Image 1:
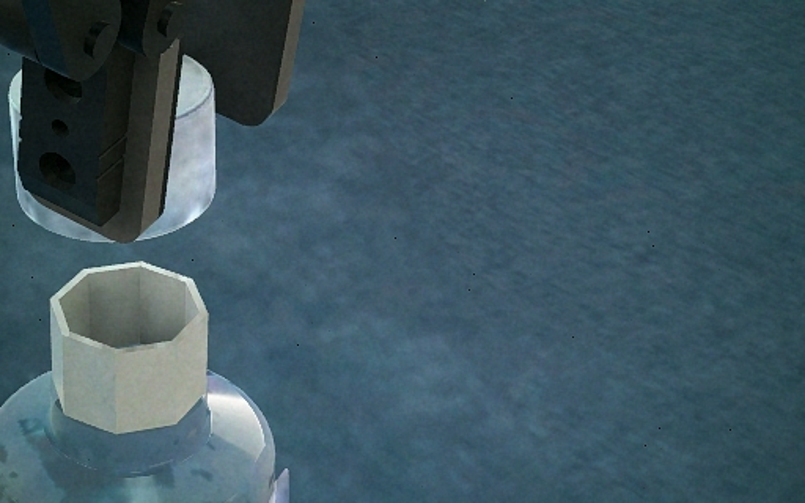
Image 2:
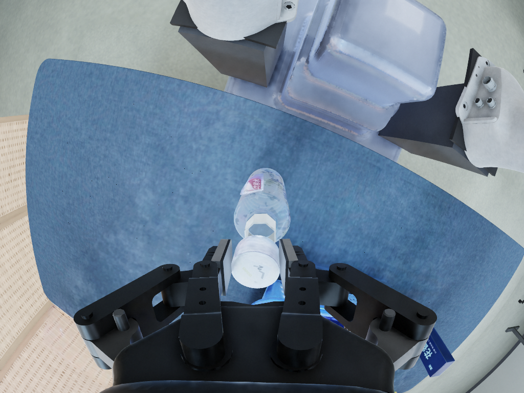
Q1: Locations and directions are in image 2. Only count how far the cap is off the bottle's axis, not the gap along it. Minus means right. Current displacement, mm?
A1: 0.6 mm
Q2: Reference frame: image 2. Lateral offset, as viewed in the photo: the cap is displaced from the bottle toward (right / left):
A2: Left
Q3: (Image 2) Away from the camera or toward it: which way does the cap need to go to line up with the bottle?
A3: toward
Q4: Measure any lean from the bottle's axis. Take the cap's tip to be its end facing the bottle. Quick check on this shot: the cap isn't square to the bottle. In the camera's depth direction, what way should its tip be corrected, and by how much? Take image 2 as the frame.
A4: Away from the camera, 4°
